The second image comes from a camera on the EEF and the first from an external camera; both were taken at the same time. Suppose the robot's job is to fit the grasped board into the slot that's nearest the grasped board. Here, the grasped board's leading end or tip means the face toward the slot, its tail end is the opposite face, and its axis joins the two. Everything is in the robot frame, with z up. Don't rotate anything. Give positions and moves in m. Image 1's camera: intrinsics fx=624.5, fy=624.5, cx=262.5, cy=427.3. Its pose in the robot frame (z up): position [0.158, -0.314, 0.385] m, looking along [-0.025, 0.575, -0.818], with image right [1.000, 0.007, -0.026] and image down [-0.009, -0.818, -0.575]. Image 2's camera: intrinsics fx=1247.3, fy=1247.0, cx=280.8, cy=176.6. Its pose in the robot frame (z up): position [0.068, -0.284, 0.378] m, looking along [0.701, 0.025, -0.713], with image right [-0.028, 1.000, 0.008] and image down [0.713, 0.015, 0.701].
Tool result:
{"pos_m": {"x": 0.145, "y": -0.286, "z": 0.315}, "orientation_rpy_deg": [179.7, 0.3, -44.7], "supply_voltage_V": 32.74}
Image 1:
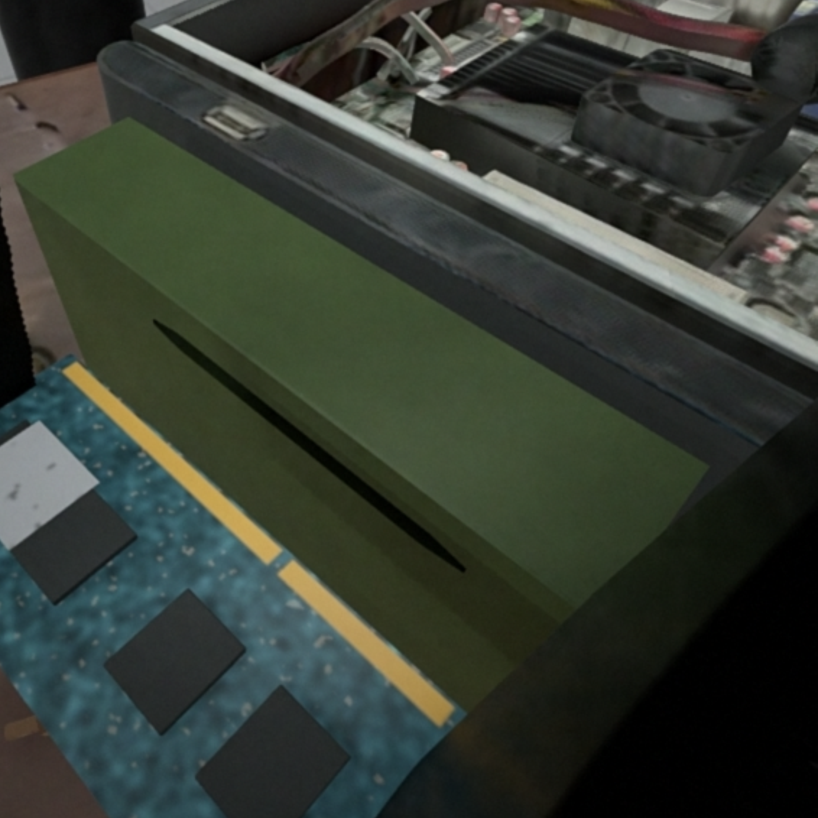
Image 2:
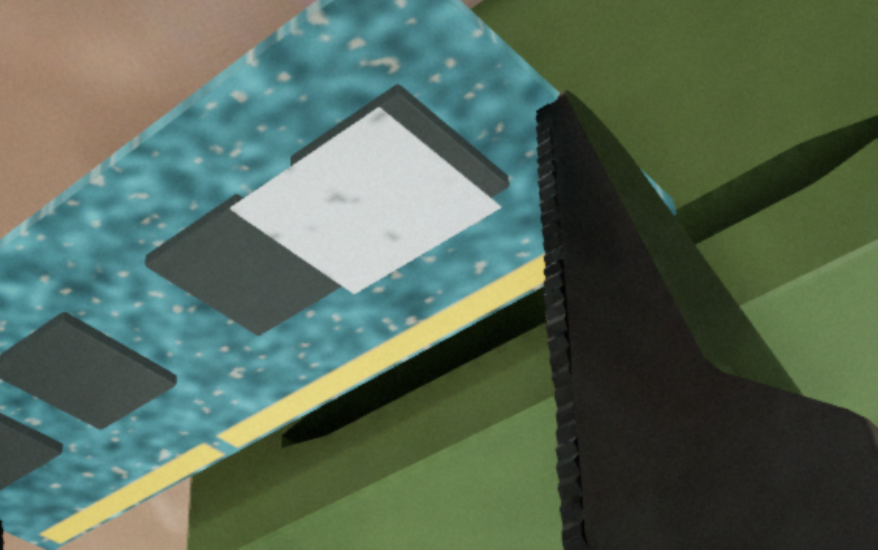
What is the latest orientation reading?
[179.7, 0.3, -44.7]

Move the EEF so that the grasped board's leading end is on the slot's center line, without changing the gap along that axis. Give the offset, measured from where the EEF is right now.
{"x": -0.008, "y": 0.008, "z": -0.017}
